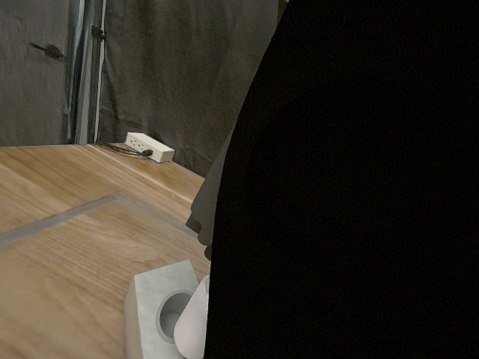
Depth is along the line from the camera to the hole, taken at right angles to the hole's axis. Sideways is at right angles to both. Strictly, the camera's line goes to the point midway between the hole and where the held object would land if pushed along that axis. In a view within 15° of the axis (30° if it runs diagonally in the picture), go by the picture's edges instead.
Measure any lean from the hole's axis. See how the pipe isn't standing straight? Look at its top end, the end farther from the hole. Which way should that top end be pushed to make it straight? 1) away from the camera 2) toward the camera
2
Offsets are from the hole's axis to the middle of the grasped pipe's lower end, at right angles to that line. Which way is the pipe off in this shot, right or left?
It's off to the right.
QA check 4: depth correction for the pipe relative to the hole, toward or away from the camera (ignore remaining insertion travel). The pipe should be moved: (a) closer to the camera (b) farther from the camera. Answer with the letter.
b
